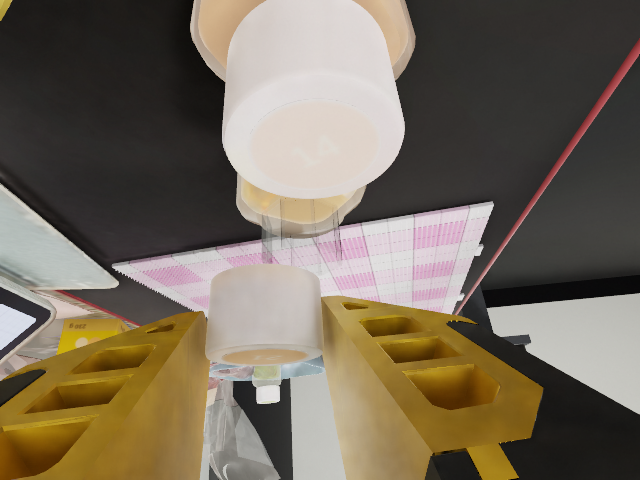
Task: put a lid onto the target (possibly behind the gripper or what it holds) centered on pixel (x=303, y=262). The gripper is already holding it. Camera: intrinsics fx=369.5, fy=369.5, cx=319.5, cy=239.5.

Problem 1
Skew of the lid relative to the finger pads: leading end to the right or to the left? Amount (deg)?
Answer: Right, 4°
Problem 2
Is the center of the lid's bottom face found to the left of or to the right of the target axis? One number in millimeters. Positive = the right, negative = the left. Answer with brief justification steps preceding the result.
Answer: Leading end at (266, 284), target at (303, 262)
Gap along the axis ≈ 6.2 mm
Pushed straight on, it lands at (266, 262)
Its miss has a component of 36.8 px to the left
Scale that way ≈ 3.66 px/mm
Offset = 36.8 / 3.66 = 10.1 mm
=> -10.1
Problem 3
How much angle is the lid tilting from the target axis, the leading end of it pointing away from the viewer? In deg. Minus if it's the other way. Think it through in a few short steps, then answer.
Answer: Leading end at (266, 284)
10 mm back along its center line: (266, 321)
If it were straight, that would be at (266, 321)
The difference has a component of 0.0 px away from the viewer
At about 1.08 px/mm, that's 0.0 / 1.08 = 0.0 mm
Its rear end leans asin(0.0 / 10) = 0° that way
=> 0
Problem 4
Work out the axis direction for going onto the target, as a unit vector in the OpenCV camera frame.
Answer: [-0.07, -0.89, 0.46]
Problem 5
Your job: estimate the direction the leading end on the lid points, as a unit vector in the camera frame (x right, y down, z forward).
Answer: [-0.06, -0.89, 0.46]
